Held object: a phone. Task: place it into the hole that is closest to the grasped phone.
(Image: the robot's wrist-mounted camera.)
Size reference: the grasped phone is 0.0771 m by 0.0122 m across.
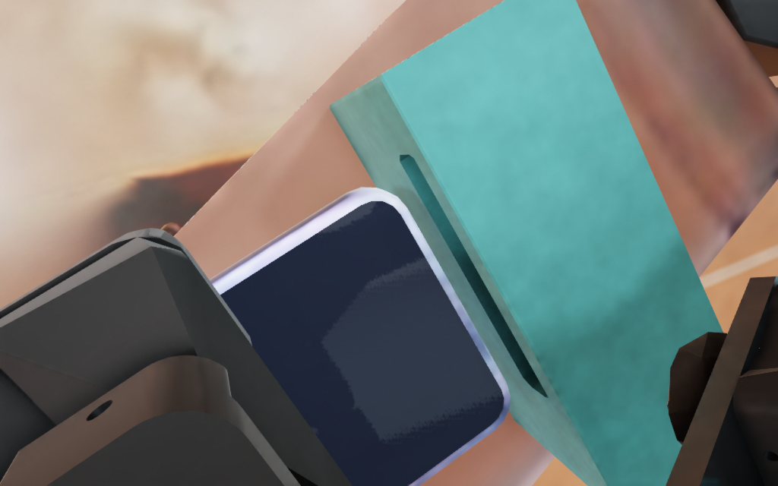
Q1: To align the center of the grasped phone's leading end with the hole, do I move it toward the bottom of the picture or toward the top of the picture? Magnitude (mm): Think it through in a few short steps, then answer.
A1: Leading end at (454, 296), hole at (475, 280)
Gap along the axis ≈ 7.1 mm
Pushed straight in, it lands at (475, 281)
Its miss has a component of 0.8 px toward the bottom of the picture
Scale that way ≈ 3.75 px/mm
Offset = 0.8 / 3.75 = 0.2 mm
Answer: 0.2 mm up

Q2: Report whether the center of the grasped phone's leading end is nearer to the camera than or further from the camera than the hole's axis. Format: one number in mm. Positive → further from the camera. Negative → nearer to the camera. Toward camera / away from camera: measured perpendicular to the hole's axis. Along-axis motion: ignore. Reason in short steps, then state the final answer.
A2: Leading end at (454, 296), hole at (475, 280)
Gap along the axis ≈ 7.1 mm
Pushed straight in, it lands at (475, 281)
Its miss has a component of 0.1 px further from the camera
Scale that way ≈ 0.9 px/mm
Offset = 0.1 / 0.9 = 0.1 mm
Answer: 0.1

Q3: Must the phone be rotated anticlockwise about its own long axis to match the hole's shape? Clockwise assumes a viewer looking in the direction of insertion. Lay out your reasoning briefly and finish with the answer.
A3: Across its leading end, its midline runs from (393, 189) to (507, 389)
Matched to the hole, that would run from (392, 189) to (509, 391)
So it's rolled about 2° clockwise
Answer: yes

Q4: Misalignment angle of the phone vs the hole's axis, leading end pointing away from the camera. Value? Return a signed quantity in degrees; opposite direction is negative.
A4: -1
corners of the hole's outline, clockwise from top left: (396, 155), (411, 154), (550, 400), (526, 383)
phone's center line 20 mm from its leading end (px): (392, 338)
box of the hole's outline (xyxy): [396, 154, 550, 400]
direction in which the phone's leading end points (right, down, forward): [0.83, -0.54, 0.15]
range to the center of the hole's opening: 15.6 cm
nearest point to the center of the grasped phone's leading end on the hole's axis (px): (453, 295)
